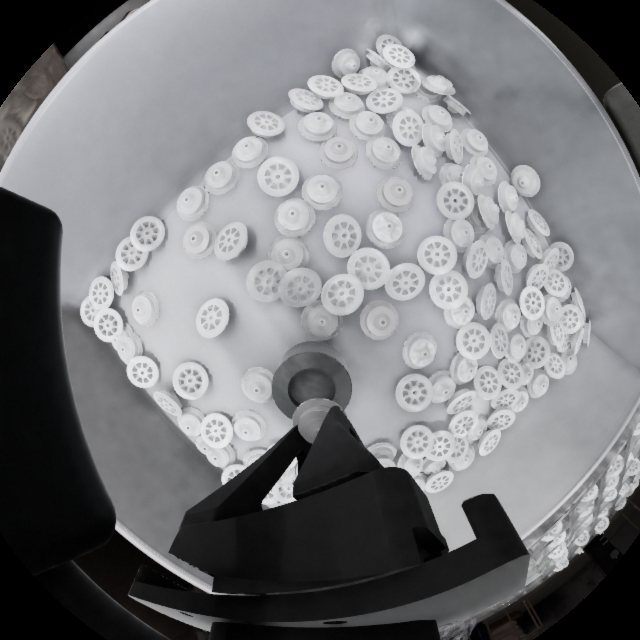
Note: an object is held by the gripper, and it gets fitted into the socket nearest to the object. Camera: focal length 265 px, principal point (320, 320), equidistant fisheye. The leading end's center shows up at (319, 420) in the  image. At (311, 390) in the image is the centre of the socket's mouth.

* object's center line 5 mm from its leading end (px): (319, 426)
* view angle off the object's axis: 32.6°
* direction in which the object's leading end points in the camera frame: [0.04, -0.19, 0.98]
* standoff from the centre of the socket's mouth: 30.1 mm
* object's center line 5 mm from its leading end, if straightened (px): (320, 425)
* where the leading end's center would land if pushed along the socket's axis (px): (319, 396)
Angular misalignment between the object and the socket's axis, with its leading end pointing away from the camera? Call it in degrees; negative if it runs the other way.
-2.3
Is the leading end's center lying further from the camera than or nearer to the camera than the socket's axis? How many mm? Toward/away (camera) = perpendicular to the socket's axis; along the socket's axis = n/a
further, 4.0 mm
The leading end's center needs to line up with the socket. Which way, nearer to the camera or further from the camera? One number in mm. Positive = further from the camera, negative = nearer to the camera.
-4.0
